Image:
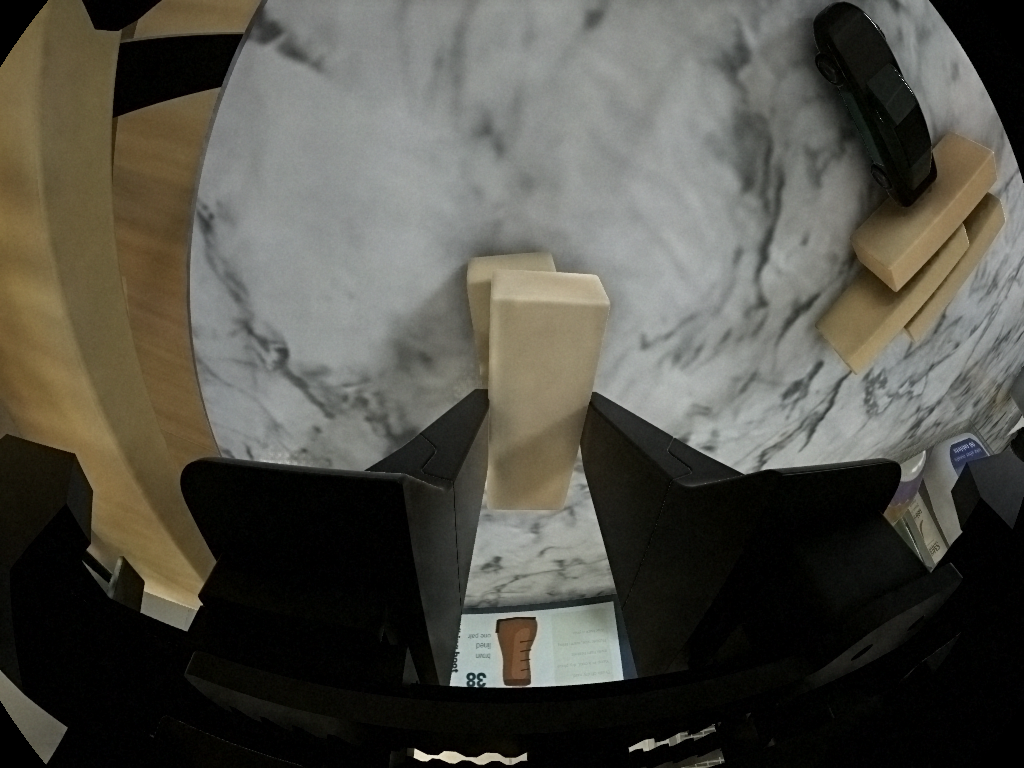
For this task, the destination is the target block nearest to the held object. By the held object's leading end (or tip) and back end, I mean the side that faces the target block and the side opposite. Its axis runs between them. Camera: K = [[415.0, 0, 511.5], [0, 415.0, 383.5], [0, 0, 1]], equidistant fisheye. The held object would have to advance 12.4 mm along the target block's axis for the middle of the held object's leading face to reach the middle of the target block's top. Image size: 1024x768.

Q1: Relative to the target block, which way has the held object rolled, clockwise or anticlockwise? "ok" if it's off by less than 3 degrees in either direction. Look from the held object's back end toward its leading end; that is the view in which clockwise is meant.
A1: clockwise
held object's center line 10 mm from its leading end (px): (535, 418)

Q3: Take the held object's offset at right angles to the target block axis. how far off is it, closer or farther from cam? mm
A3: closer, 6.6 mm

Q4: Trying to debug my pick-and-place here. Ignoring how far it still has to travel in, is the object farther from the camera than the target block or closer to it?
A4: Closer

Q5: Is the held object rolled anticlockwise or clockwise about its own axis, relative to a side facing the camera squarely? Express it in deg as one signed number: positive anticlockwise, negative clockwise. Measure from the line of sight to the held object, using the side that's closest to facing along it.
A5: -9
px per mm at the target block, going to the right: 3.2
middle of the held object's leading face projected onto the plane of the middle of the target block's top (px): (530, 365)
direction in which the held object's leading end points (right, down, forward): [-0.02, -0.63, 0.77]
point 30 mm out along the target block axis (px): (526, 458)
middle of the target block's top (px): (520, 382)

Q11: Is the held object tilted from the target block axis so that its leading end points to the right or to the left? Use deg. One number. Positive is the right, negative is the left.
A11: +1

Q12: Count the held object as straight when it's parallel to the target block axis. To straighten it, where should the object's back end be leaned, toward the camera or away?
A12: It should be leaned away from the camera.
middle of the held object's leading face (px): (533, 393)
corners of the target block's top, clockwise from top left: (464, 281), (559, 273), (558, 451), (493, 456)
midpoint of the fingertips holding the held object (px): (531, 409)
